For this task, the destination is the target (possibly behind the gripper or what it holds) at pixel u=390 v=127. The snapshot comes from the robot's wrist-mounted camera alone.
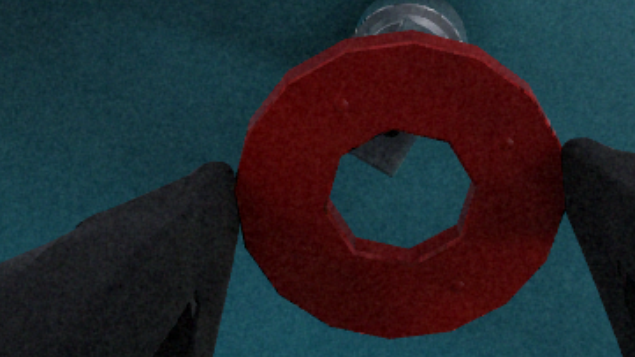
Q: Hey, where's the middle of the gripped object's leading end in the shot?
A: (399, 182)
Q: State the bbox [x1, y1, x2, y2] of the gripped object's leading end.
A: [239, 31, 559, 319]
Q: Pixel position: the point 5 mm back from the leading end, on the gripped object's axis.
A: (401, 199)
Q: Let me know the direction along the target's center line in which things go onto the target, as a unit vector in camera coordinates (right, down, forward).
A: [0.08, -0.30, 0.95]
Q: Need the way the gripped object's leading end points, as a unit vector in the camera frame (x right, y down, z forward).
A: [-0.02, -0.41, 0.91]
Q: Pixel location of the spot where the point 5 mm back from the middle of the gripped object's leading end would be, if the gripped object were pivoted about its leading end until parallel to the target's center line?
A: (397, 195)
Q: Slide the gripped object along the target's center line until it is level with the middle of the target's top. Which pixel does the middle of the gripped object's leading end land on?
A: (407, 141)
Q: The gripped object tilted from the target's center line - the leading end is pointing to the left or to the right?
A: left
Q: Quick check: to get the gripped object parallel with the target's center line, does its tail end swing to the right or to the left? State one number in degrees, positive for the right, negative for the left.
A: -7
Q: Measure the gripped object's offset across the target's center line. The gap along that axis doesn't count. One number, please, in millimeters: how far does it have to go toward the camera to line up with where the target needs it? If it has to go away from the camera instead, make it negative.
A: +1.4 mm
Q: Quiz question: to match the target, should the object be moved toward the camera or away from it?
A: Toward it
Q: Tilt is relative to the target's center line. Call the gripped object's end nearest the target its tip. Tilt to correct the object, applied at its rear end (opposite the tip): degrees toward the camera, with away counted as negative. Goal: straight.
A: 5°
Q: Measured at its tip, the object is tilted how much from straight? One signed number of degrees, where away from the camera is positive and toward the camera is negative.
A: -5°
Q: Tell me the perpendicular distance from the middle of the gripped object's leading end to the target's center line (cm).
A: 0.32 cm
